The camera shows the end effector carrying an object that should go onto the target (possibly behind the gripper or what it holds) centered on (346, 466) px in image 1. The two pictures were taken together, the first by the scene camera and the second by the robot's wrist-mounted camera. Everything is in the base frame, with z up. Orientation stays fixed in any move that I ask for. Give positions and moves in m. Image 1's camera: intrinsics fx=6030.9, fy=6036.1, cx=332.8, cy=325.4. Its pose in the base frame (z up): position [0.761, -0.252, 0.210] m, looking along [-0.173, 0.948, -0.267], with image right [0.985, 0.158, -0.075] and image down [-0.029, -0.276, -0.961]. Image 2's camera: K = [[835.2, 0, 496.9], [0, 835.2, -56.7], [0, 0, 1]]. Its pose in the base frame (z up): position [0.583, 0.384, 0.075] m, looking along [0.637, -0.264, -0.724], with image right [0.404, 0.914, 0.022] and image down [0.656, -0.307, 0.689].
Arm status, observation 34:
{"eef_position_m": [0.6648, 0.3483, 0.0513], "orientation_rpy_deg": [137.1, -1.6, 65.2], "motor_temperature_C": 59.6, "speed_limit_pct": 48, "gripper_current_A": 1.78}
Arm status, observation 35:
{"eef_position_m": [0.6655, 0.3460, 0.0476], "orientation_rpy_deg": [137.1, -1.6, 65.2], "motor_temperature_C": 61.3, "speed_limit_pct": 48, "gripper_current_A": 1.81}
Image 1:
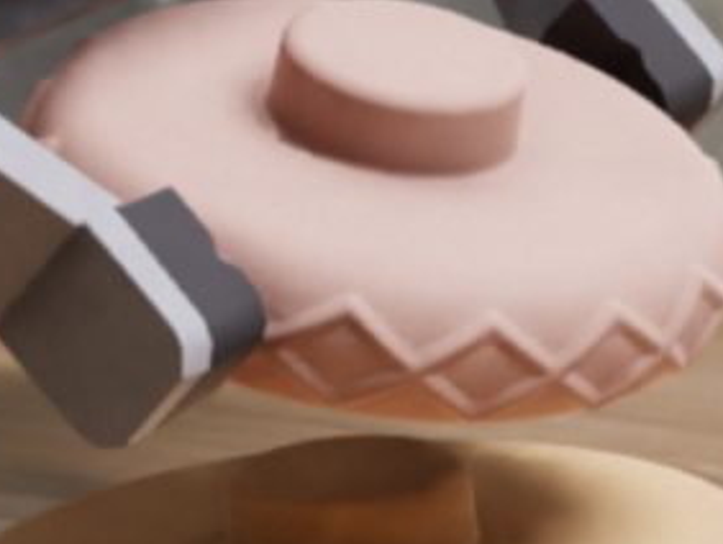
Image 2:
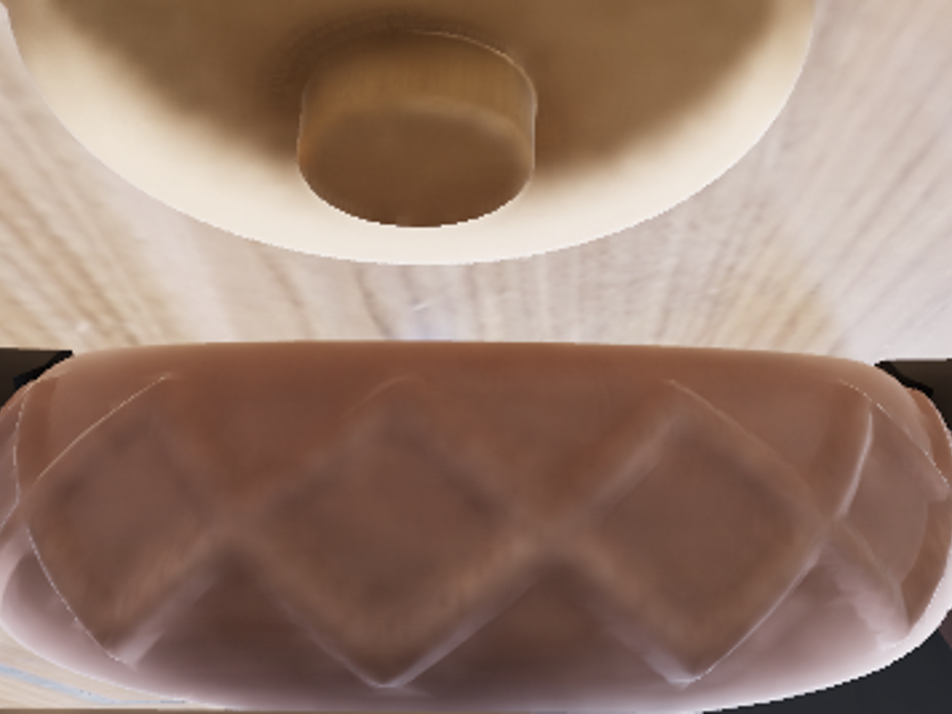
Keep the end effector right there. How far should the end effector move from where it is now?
[0.0000, 0.0000, 0.0000]

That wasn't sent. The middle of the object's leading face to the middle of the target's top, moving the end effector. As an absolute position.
[0.6630, 0.3401, 0.0281]

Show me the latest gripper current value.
1.81 A
